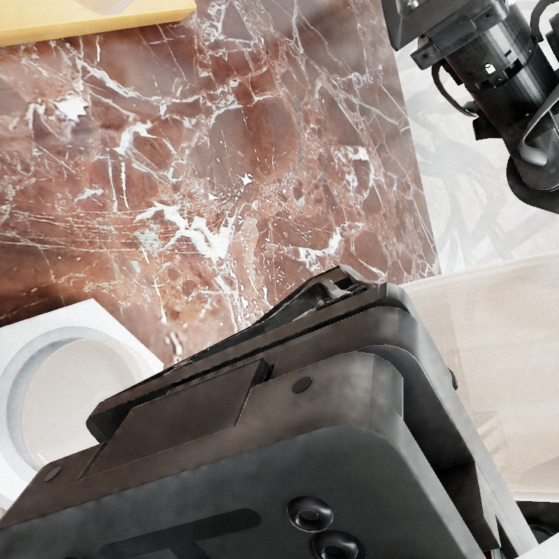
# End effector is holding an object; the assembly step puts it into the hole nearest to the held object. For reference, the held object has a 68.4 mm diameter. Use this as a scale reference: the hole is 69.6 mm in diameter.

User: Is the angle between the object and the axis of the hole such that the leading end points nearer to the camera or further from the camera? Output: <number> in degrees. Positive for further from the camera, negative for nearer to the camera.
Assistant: 1.5

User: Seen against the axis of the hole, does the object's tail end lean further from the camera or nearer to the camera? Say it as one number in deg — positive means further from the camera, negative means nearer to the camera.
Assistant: -1.5

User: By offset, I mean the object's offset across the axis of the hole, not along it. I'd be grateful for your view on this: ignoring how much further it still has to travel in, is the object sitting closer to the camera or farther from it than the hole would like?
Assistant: closer

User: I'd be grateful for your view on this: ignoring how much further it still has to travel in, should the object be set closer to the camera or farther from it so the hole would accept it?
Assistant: farther
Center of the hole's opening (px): (79, 406)
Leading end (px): (97, 411)
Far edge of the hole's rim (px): (138, 398)
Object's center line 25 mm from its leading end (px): (127, 409)
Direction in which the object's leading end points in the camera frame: [-0.76, 0.20, 0.62]
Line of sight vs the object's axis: 29.2°
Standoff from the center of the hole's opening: 26.6 mm
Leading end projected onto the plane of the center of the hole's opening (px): (67, 415)
